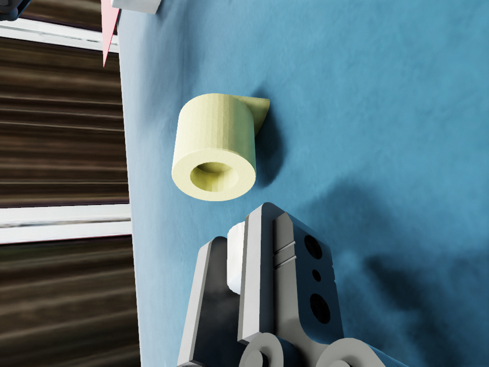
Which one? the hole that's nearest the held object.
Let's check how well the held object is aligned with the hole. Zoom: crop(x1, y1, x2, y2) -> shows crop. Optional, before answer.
crop(100, 50, 350, 300)
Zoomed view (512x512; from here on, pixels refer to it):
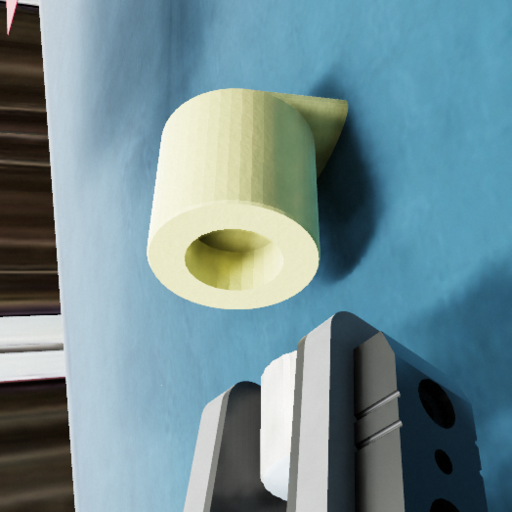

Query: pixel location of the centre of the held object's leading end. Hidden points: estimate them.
(313, 379)

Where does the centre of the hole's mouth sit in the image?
(234, 261)

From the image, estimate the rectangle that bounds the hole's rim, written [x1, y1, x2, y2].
[184, 229, 283, 290]

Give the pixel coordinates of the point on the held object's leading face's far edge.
(311, 408)

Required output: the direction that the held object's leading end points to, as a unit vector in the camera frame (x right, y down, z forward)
[-0.03, -0.73, 0.68]

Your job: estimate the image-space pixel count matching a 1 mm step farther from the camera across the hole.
3.3

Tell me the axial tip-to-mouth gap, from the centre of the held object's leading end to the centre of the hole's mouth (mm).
33.3

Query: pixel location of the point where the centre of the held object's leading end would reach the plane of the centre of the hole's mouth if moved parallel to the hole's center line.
(307, 212)

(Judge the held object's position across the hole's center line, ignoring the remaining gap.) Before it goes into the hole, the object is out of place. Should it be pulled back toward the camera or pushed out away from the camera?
Pushed out

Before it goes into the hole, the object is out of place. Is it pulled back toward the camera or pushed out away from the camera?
Pulled back

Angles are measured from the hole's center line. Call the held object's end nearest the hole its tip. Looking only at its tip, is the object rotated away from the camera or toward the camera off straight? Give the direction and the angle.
Away from the camera, 5.6°

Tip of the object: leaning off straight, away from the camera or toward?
Away

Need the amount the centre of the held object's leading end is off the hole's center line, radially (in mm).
19.3
